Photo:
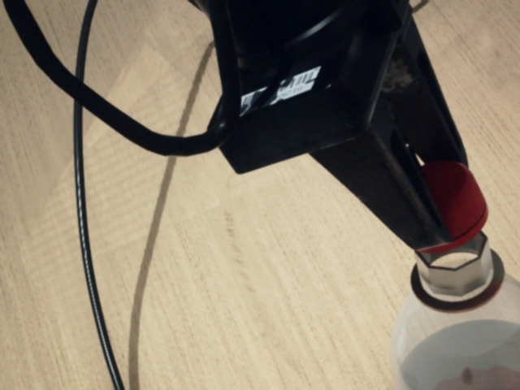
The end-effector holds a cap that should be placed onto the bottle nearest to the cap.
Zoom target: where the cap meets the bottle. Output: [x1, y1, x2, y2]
[360, 180, 520, 340]
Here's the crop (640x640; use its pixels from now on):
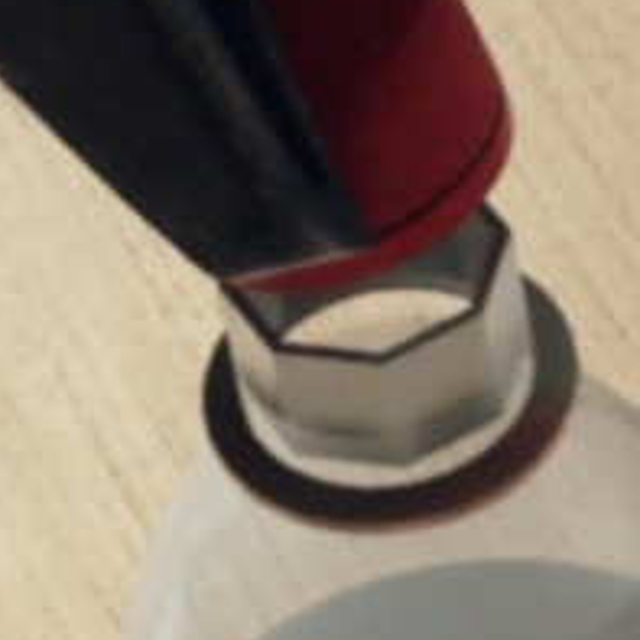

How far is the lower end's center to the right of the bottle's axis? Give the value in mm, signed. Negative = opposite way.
-0.1

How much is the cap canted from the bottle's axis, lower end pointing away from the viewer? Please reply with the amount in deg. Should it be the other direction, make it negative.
-6.8

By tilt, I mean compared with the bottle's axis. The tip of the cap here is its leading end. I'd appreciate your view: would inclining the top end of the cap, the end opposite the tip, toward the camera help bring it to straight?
Yes

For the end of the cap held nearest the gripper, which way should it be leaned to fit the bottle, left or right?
right

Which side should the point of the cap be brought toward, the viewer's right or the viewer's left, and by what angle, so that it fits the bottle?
The viewer's left, 9.9°

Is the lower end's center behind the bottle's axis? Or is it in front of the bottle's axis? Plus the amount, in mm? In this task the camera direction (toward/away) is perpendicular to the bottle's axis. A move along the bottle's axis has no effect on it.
5.9 mm behind

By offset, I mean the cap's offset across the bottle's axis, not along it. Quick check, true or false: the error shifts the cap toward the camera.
False

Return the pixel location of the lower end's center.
(343, 168)

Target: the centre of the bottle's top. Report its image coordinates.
(363, 257)

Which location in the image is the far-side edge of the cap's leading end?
(325, 61)

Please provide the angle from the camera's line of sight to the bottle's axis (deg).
44.0

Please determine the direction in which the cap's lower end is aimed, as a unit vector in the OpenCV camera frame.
[0.40, 0.73, 0.55]

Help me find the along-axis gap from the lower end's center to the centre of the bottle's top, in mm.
5.1

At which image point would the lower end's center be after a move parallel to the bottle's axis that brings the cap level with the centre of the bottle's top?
(352, 209)

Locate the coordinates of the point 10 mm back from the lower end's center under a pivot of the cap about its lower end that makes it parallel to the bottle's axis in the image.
(327, 86)
